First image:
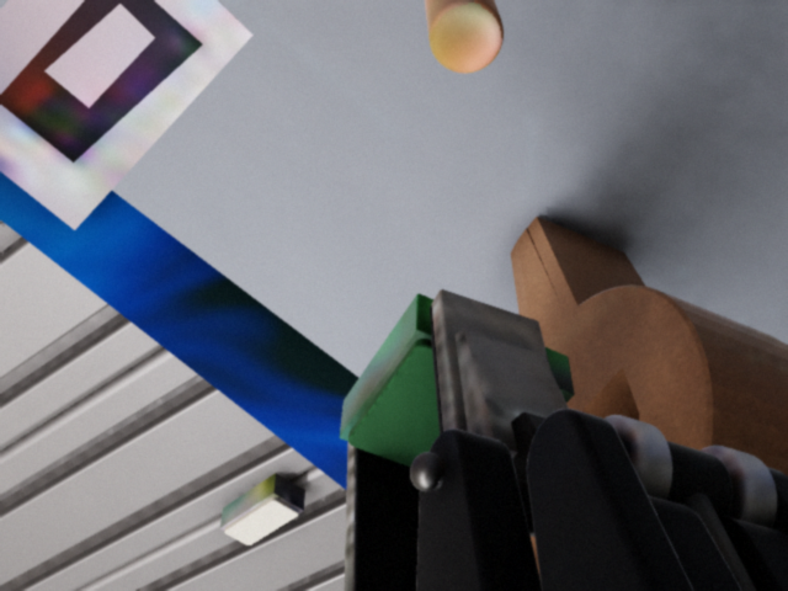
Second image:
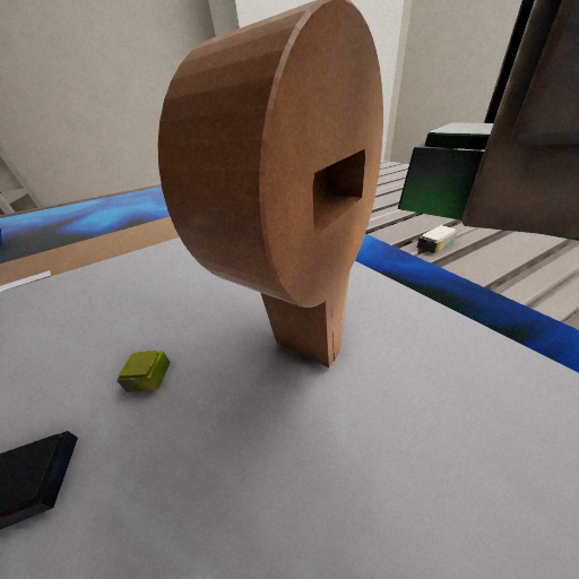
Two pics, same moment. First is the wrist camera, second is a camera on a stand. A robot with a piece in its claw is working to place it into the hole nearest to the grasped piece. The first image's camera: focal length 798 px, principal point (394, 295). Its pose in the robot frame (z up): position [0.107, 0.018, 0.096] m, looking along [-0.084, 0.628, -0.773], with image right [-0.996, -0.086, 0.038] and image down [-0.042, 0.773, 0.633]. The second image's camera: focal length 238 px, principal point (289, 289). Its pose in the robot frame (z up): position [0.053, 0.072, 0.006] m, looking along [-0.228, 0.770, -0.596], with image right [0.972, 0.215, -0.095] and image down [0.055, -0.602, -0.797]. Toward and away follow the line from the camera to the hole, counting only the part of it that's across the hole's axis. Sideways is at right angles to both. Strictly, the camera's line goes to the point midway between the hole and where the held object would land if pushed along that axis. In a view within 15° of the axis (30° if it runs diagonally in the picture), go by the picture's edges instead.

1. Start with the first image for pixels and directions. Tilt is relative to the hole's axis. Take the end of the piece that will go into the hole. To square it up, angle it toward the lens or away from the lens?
Away from the lens

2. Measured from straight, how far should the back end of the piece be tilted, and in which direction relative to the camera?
2°, toward the camera

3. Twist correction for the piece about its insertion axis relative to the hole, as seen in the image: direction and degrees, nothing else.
counterclockwise 2°

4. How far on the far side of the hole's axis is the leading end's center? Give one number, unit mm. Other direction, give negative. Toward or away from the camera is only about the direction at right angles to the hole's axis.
-12.2

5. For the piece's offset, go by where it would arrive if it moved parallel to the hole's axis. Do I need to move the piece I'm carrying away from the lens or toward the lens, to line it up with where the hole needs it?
I need to move it away from the lens.

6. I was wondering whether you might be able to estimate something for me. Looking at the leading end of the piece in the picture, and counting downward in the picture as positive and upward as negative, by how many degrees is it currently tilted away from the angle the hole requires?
+3°

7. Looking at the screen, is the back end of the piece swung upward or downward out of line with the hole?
upward
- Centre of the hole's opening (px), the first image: (581, 447)
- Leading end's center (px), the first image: (524, 429)
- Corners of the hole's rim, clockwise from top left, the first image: (622, 367), (643, 423), (543, 524), (530, 467)
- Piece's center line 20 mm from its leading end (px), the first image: (433, 394)
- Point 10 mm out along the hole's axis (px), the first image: (542, 435)
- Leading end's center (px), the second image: (424, 159)
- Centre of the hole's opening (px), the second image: (342, 188)
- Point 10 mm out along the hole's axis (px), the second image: (376, 190)
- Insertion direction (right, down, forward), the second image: [-0.83, -0.27, 0.49]
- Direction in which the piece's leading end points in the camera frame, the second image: [-0.83, -0.33, 0.46]
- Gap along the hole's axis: 21.3 mm
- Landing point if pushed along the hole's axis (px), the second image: (330, 159)
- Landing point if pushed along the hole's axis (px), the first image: (615, 458)

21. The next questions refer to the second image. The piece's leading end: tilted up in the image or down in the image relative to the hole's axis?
Up

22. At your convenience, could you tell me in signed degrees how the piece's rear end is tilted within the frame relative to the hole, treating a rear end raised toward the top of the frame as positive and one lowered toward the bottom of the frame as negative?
-4°
